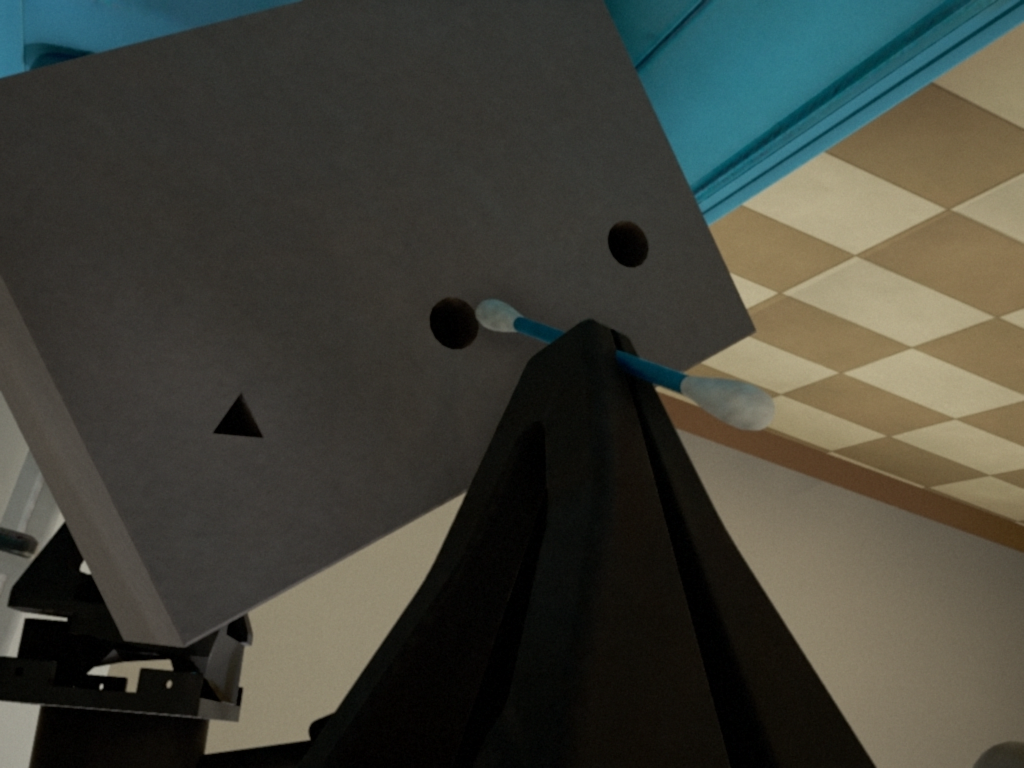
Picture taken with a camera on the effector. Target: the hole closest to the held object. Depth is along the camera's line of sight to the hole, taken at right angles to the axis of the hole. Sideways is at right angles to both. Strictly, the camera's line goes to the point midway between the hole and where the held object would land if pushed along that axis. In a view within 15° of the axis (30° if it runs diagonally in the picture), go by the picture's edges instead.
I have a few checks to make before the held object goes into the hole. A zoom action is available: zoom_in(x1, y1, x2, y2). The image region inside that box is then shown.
zoom_in(370, 150, 600, 380)
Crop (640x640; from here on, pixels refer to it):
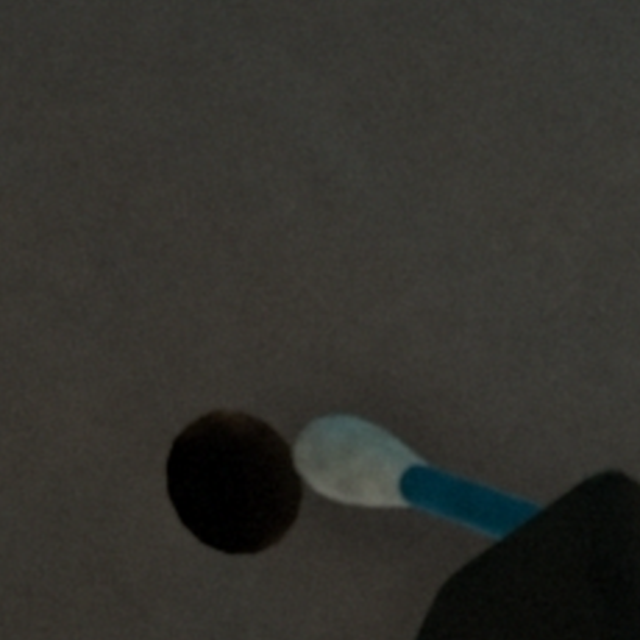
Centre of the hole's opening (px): [234, 482]
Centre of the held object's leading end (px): [317, 448]
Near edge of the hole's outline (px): [175, 514]
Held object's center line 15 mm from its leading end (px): [422, 486]
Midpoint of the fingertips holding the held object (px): [579, 539]
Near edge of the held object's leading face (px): [286, 461]
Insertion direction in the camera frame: [-0.46, 0.18, 0.87]
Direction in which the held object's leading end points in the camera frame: [-0.40, -0.20, 0.90]
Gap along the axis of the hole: 10.5 mm
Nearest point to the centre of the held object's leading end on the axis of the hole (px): [310, 441]
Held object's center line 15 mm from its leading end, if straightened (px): [439, 382]
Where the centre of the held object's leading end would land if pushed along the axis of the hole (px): [241, 488]
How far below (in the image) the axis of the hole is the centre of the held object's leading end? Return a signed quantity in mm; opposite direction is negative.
0.5
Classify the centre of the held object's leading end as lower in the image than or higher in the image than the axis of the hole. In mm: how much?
0.5 mm lower
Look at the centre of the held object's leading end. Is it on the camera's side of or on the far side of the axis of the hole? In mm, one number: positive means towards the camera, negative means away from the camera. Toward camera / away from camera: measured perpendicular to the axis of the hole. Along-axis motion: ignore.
-0.2
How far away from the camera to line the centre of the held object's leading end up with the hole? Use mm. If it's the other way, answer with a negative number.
-0.2
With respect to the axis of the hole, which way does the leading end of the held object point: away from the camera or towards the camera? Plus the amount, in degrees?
14 deg away
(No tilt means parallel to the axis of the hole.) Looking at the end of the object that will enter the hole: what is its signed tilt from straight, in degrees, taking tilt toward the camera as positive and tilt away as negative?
-14°
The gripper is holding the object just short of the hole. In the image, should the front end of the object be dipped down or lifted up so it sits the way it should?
down
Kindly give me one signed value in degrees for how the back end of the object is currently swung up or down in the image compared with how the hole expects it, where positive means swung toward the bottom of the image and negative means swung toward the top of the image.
+17°
